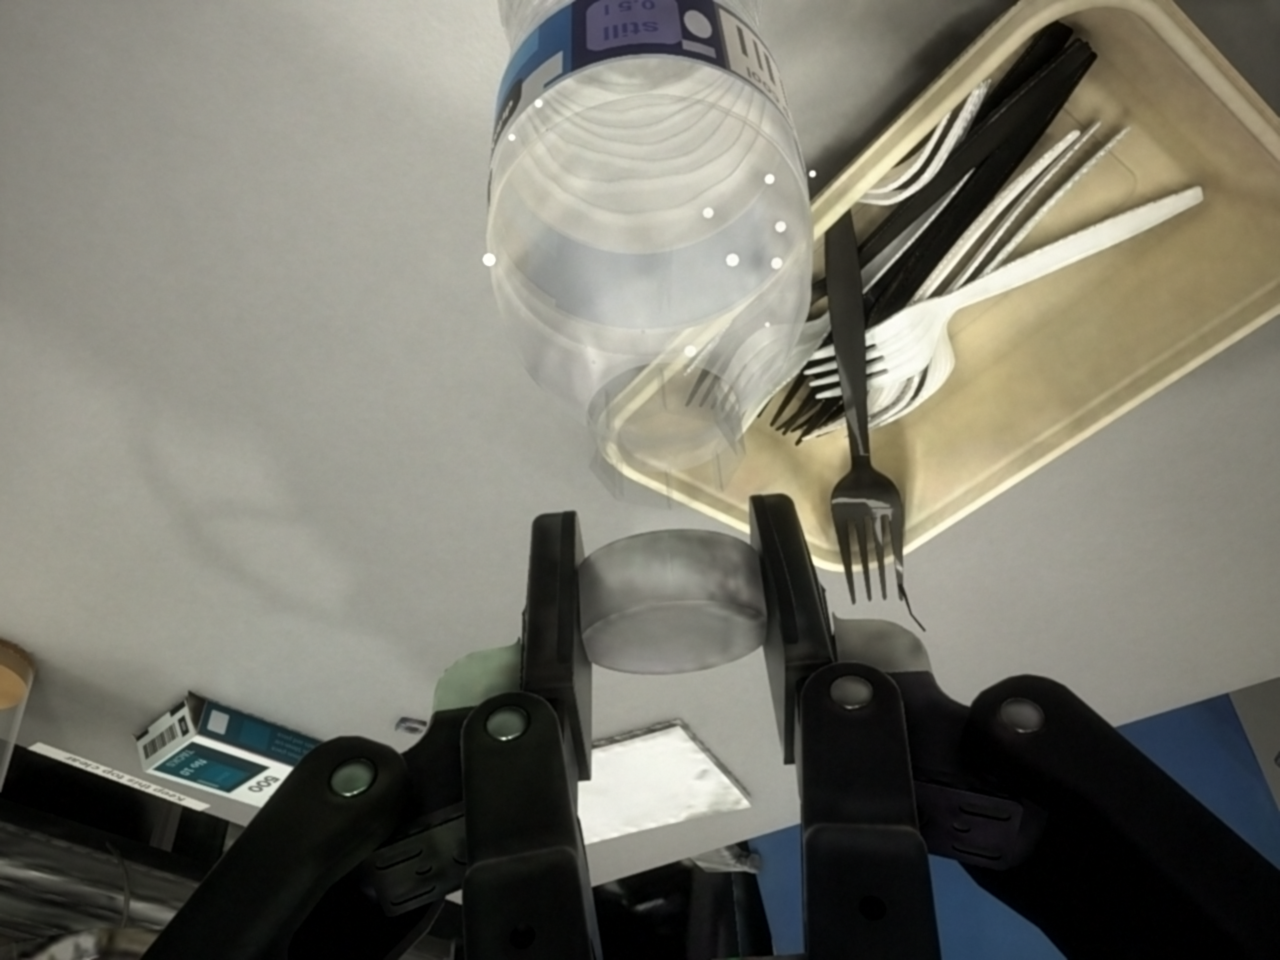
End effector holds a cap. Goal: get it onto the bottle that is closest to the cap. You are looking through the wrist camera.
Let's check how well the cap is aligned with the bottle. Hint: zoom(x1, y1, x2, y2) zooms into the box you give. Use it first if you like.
zoom(450, 360, 840, 750)
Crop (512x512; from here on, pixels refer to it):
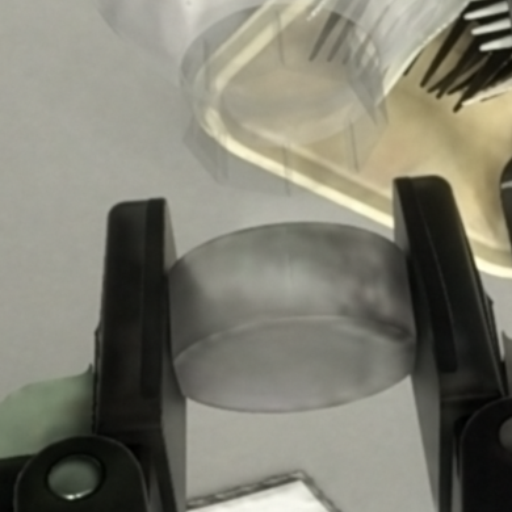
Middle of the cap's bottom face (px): [286, 276]
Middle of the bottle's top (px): [284, 132]
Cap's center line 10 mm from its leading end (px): [293, 354]
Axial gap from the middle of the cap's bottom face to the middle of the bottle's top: 11.8 mm
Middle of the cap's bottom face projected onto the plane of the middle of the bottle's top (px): [280, 199]
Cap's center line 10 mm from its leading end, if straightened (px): [291, 347]
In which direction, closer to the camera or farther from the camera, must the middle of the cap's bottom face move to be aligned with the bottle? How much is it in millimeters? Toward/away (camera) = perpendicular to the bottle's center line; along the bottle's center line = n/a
12.4 mm closer
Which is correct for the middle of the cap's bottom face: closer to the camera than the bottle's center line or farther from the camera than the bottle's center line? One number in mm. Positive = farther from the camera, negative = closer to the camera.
+12.4
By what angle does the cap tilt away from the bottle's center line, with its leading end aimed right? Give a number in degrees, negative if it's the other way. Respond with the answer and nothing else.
-1
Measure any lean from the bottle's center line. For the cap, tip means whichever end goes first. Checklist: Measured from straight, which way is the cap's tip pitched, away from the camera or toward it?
The tip is pitched 10° toward the camera.
